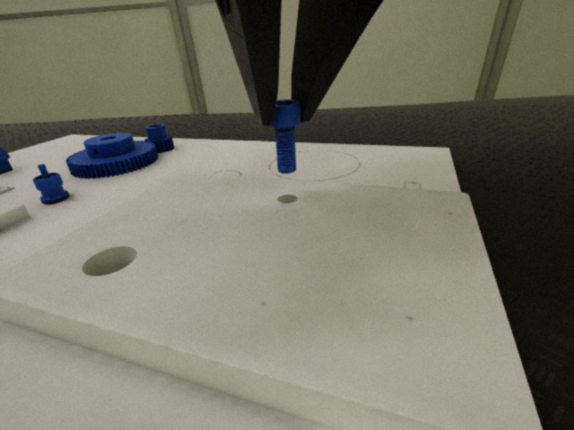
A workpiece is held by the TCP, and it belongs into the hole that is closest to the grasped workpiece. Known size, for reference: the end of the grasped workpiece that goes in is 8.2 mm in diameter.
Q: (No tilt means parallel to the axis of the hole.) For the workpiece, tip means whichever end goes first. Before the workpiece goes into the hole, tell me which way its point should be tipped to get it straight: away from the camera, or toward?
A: Toward
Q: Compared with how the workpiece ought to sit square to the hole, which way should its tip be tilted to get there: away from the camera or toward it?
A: Toward it
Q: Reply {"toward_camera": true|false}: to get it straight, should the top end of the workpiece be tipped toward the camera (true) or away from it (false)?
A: {"toward_camera": false}
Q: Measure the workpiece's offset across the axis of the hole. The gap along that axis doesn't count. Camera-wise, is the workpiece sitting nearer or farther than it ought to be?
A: farther
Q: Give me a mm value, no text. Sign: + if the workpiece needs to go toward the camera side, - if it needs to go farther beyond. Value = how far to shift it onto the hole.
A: 2
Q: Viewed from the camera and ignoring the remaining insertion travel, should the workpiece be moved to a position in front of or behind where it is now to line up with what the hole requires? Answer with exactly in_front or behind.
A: in_front
